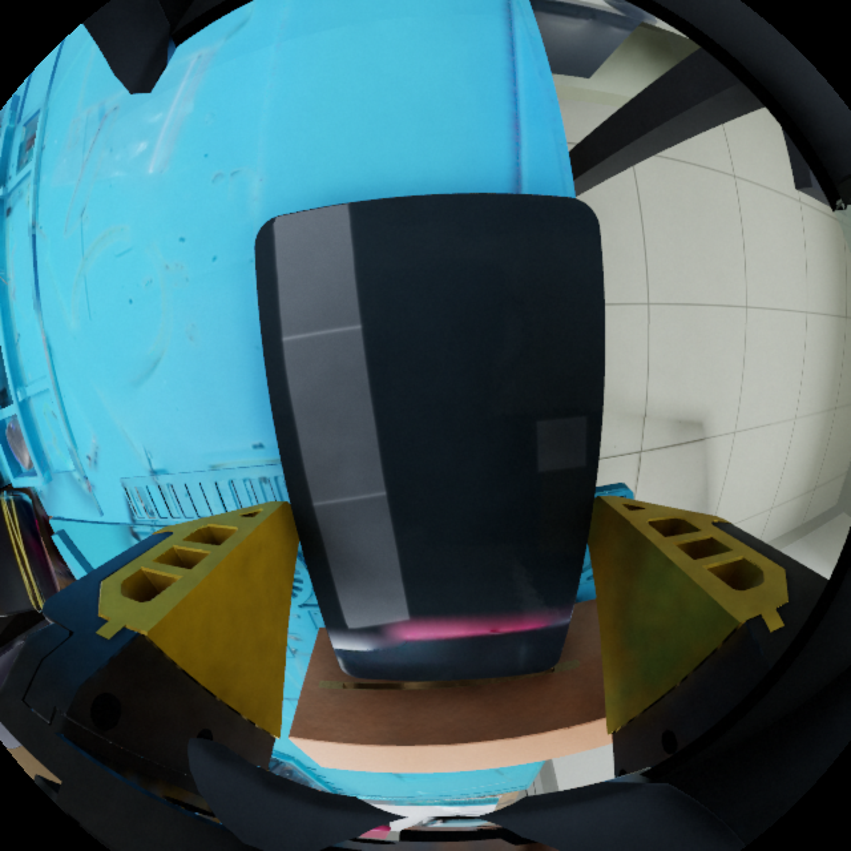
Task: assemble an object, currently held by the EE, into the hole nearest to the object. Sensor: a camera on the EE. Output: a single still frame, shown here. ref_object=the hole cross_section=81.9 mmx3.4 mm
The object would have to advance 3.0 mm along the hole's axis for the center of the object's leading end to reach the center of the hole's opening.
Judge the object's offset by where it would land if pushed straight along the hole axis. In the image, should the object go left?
Yes

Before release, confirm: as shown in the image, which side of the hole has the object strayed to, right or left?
Right

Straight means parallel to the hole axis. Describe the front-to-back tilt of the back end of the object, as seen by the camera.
Leaning away from the camera

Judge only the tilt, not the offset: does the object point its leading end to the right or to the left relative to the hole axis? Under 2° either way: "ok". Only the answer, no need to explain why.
Left

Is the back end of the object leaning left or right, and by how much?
Right, 5°

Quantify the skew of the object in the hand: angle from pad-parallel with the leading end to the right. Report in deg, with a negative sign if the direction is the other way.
2

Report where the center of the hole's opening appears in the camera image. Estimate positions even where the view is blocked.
(446, 683)

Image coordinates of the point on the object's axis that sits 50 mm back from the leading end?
(445, 585)

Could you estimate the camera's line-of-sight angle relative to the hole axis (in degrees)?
29°

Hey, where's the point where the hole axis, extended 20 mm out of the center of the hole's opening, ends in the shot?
(441, 657)

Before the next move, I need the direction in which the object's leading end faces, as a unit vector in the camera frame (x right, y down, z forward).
[0.06, 0.96, 0.28]

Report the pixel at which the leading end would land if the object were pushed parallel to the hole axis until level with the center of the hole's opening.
(450, 682)

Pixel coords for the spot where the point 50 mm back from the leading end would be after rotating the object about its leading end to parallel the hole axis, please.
(433, 594)
